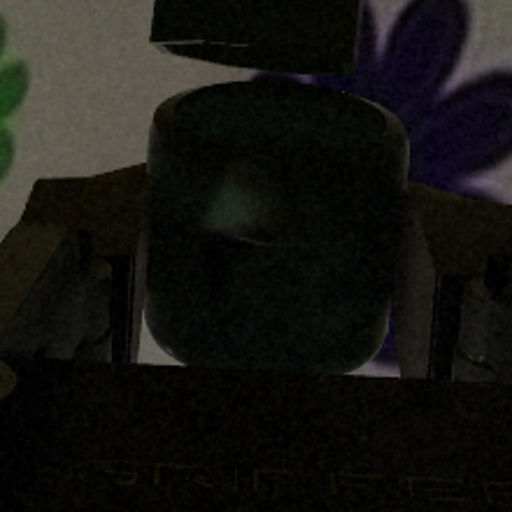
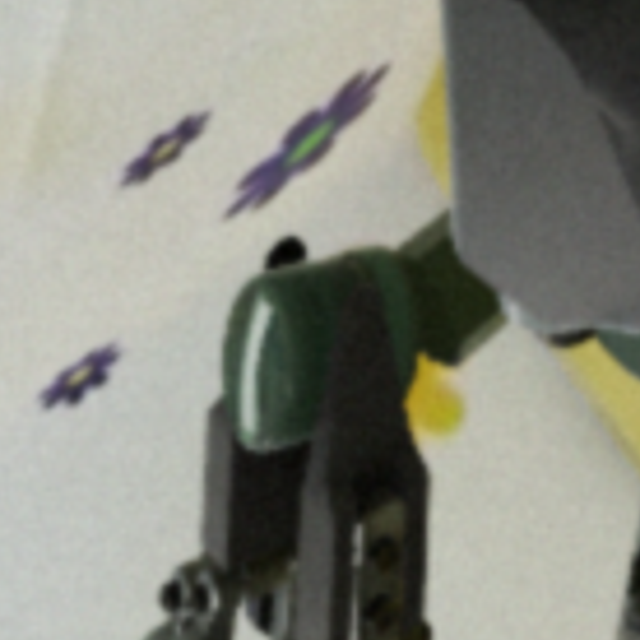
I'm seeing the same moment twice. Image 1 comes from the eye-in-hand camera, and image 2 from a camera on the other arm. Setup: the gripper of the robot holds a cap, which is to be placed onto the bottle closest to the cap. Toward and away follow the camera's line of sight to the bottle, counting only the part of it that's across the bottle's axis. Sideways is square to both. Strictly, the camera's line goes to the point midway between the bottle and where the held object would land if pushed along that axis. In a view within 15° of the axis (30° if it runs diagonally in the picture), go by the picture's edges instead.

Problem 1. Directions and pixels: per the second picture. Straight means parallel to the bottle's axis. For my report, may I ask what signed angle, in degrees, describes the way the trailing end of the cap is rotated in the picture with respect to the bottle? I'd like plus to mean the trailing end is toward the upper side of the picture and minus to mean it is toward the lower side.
+22.3°
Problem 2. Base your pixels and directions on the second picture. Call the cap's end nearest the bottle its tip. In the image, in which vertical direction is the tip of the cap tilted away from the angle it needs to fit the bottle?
Down
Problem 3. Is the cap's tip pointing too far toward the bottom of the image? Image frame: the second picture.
Yes
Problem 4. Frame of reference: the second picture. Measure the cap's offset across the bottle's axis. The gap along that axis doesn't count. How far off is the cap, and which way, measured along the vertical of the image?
1.8 mm toward the top
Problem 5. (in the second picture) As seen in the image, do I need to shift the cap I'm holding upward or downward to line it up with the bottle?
downward
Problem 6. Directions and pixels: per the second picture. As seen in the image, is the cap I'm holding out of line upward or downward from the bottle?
upward
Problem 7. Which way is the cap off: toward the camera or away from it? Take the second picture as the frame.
Away from the camera, 3.6 mm.
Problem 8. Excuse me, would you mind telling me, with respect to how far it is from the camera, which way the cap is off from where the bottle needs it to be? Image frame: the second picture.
Too far from the camera
